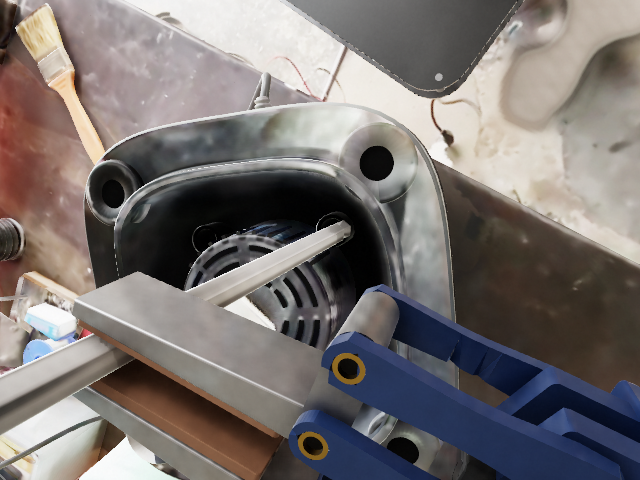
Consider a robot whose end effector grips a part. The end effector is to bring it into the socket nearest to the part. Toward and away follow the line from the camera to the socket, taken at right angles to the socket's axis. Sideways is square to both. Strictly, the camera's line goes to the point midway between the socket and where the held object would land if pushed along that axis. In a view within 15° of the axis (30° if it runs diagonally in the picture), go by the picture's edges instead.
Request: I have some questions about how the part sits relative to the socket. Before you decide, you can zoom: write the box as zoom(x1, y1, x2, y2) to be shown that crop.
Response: zoom(280, 170, 380, 270)
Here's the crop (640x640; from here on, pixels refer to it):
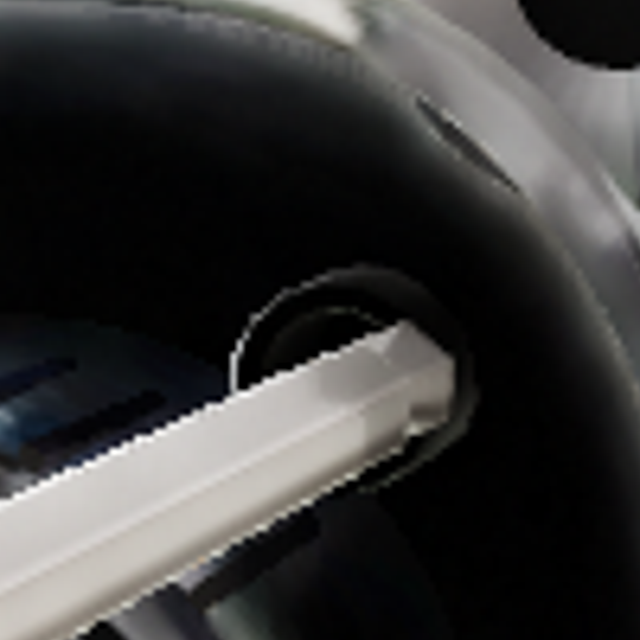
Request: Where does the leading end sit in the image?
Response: (415, 374)
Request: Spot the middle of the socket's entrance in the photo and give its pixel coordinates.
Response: (333, 390)
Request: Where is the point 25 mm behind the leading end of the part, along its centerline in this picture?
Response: (316, 424)
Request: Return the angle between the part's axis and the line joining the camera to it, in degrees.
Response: 22°
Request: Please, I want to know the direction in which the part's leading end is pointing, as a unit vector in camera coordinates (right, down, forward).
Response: [0.38, -0.19, 0.91]
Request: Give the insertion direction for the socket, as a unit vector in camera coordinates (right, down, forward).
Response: [0.28, -0.15, 0.95]
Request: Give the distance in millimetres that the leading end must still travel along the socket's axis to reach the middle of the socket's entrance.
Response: 1.7 mm
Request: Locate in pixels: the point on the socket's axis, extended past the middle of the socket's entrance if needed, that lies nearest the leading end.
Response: (328, 392)
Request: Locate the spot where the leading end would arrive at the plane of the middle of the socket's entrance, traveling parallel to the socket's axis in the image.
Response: (420, 372)
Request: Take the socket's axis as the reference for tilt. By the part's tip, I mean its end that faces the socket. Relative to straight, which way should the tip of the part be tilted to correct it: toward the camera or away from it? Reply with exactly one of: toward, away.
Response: away
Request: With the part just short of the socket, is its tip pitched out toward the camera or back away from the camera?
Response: Out toward the camera
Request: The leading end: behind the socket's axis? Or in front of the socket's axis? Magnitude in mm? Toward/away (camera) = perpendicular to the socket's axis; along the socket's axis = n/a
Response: In front, 8.1 mm
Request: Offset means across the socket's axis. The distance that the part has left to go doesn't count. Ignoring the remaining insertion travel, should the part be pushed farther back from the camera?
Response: Yes.
